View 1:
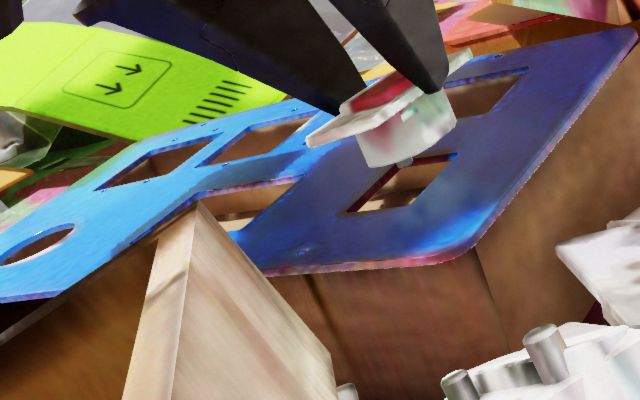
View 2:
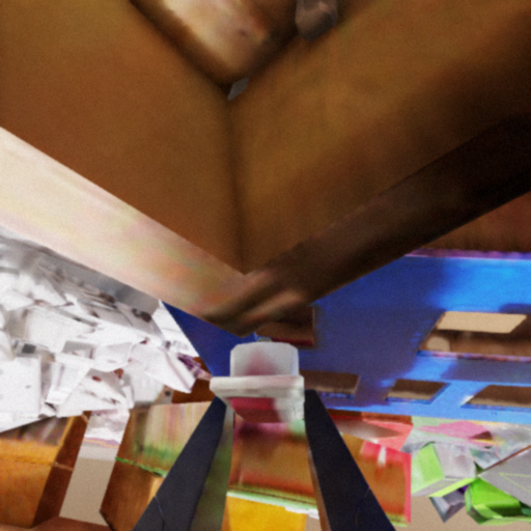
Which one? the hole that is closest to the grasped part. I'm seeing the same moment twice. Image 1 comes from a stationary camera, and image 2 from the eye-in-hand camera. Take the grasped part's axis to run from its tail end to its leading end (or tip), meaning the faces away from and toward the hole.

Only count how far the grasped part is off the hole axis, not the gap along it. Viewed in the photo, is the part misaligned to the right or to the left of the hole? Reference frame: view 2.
Left

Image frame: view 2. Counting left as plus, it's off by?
4 mm

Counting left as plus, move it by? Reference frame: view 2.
-4 mm

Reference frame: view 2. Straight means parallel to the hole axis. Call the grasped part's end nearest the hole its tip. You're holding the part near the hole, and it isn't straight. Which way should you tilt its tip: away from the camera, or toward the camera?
away

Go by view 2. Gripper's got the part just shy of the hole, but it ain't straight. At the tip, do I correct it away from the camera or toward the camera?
Away

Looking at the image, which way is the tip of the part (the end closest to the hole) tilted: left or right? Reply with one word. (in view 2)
left

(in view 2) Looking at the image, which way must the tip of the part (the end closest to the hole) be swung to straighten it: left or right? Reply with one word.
right

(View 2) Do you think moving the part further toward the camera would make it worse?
No

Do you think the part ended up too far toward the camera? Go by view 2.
No

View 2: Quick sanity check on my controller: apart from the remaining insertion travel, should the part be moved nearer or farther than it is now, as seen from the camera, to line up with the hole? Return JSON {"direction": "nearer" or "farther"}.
{"direction": "nearer"}
